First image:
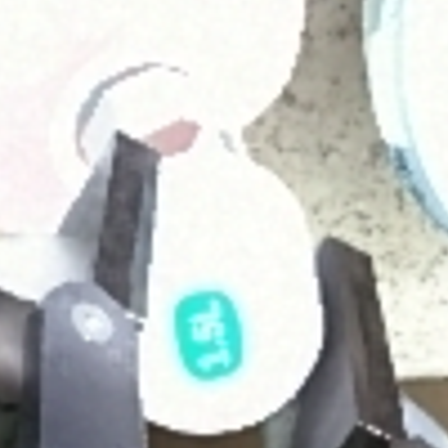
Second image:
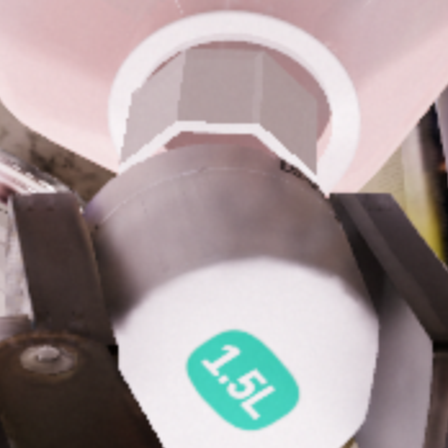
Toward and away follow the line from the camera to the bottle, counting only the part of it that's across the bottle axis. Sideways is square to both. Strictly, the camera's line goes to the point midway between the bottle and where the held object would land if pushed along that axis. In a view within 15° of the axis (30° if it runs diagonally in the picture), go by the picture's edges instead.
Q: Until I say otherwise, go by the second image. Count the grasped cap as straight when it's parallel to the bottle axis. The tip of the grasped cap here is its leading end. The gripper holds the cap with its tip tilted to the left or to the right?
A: The tip is tilted to the left.

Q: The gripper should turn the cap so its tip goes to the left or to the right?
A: So the tip goes to the right.

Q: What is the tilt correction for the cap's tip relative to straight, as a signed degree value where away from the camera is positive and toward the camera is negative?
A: -5°

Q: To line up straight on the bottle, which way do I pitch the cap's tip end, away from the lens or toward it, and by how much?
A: Toward the lens, 5°

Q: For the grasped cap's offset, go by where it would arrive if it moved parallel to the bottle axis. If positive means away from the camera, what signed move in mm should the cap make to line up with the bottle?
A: +2.6 mm

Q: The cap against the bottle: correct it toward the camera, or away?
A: away

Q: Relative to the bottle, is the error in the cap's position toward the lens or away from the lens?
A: Toward the lens

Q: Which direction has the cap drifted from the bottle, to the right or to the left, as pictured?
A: It has drifted to the left.

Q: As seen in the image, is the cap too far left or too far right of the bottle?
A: Too far left
